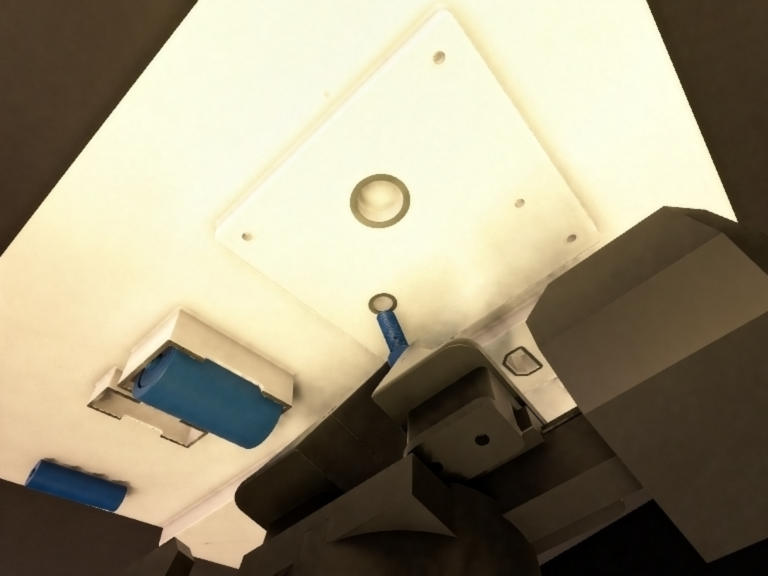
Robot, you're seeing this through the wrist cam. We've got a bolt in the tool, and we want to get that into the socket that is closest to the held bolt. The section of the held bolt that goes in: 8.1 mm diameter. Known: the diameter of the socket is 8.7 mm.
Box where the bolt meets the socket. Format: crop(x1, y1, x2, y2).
crop(350, 280, 450, 380)
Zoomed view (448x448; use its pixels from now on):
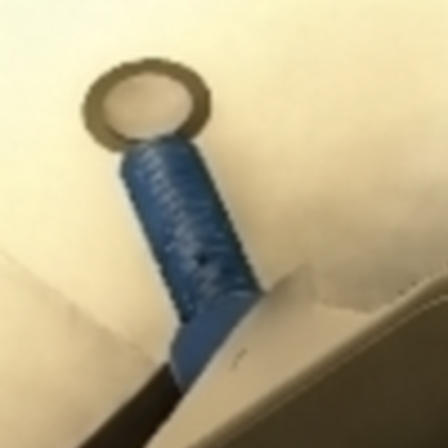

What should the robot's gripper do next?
Swing the bolt's tail end 13° left and 13° towards the camera, pivoting on its leading end. Move the bolt 4.1 mm towards the camera. Then guide it straight in.
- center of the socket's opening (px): (147, 109)
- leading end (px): (158, 159)
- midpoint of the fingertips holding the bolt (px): (266, 338)
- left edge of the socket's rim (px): (101, 115)
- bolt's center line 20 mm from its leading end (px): (230, 328)
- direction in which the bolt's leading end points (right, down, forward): [-0.33, -0.73, 0.59]
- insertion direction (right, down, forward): [-0.09, -0.62, 0.77]
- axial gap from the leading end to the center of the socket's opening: 2.8 mm
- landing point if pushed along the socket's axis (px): (155, 140)
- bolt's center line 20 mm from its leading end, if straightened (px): (179, 309)
